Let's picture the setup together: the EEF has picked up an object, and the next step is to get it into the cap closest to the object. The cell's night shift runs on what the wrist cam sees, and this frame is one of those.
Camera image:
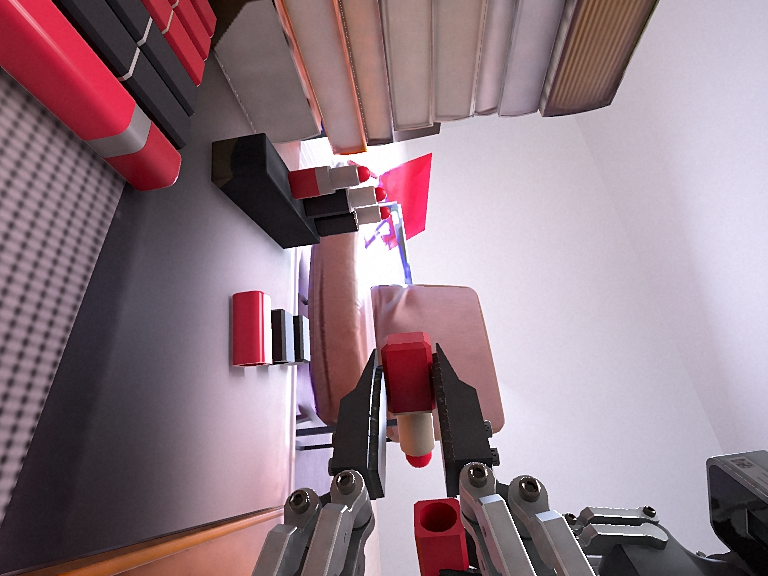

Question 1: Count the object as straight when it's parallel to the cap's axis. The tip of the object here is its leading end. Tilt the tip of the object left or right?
Right

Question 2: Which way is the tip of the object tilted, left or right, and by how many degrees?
Left, 2 degrees

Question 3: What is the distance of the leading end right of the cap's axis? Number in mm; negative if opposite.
-5

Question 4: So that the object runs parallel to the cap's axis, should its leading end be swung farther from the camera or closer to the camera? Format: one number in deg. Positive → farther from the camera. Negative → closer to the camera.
1

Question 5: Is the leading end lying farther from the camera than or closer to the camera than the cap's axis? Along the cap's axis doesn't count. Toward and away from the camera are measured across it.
farther

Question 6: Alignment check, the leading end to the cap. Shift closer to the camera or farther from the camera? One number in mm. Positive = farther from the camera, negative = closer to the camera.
-10
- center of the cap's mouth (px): (437, 516)
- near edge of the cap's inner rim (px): (440, 532)
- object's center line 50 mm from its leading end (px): (407, 358)
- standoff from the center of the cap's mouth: 19 mm
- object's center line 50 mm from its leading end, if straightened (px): (404, 359)
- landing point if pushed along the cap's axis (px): (425, 501)
